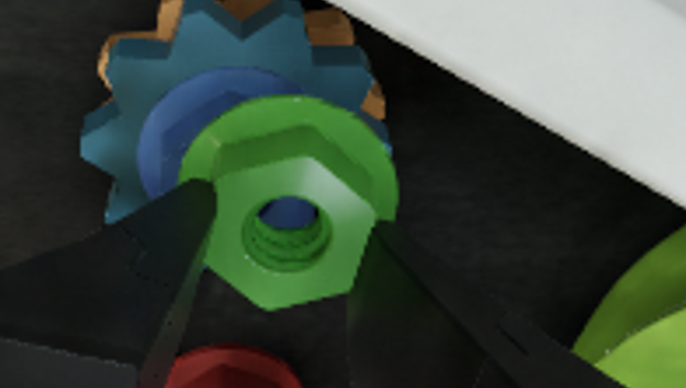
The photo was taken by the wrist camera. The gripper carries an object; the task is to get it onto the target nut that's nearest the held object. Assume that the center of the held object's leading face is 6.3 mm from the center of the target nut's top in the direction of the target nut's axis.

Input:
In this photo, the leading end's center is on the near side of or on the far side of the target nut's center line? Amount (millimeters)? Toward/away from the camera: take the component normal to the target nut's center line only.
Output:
near side, 4 mm

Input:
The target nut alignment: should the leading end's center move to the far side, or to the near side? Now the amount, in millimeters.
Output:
far side, 4 mm

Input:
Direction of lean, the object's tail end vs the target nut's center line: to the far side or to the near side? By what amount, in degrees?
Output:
near side, 1 deg

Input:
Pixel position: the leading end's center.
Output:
(287, 191)

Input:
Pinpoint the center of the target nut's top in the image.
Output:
(237, 193)

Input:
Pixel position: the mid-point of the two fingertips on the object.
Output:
(294, 221)

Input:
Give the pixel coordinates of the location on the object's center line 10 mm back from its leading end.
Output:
(286, 226)

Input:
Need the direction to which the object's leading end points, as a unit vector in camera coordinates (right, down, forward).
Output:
[0.02, -0.37, 0.93]

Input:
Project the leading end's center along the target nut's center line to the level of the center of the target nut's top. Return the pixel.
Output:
(284, 170)

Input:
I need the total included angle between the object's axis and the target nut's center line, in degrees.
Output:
3 deg
